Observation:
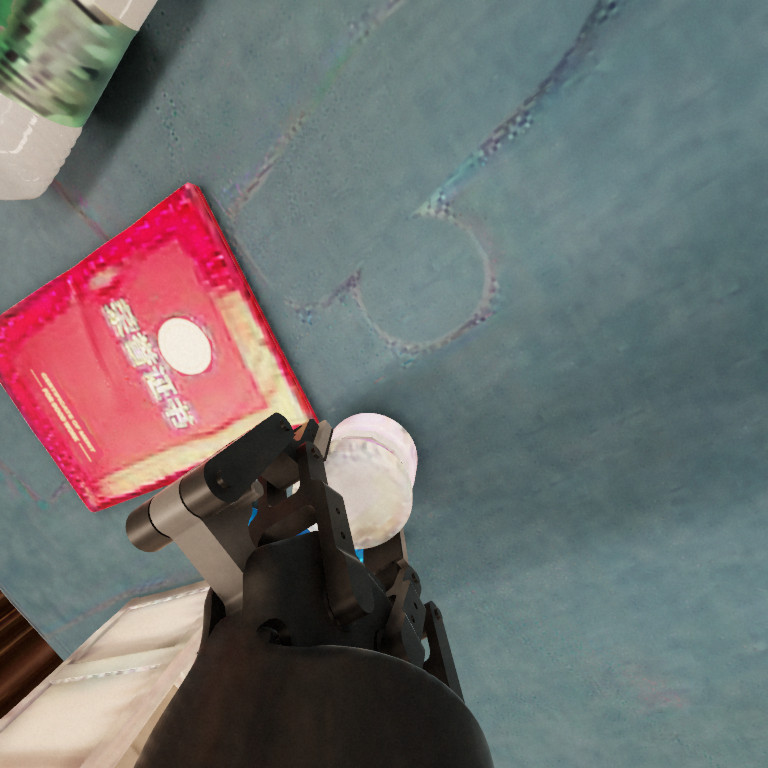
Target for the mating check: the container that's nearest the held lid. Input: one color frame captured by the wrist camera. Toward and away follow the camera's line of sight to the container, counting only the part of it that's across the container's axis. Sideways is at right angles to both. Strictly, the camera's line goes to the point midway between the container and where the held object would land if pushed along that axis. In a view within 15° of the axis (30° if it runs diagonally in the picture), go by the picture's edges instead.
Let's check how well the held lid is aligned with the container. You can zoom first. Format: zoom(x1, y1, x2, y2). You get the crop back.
zoom(220, 410, 430, 620)
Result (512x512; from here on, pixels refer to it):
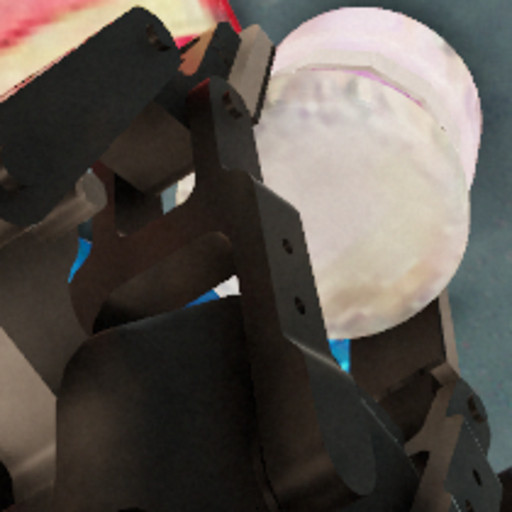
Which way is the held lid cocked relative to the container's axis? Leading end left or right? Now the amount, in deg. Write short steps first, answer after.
Leading end at (326, 195)
10 mm back along its center line: (319, 225)
If it were straight, that would be at (312, 222)
The difference has a component of 7.4 px right
At about 4.96 px/mm, that's 7.4 / 4.96 = 1.5 mm
Its tail end leans asin(1.5 / 10) = 9° that way, so its leading end points left
Answer: left, 9 degrees
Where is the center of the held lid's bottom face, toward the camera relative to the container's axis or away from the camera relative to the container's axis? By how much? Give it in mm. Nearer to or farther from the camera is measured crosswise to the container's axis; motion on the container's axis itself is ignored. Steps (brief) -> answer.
Leading end at (326, 195), container at (345, 168)
Gap along the axis ≈ 17.8 mm
Pushed straight on, it lands at (347, 152)
Its miss has a component of 15.1 px toward the camera
Scale that way ≈ 3.67 px/mm
Offset = 15.1 / 3.67 = 4.1 mm
Answer: toward, 4.1 mm
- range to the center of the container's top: 21.0 cm
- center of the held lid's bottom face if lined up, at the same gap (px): (323, 212)
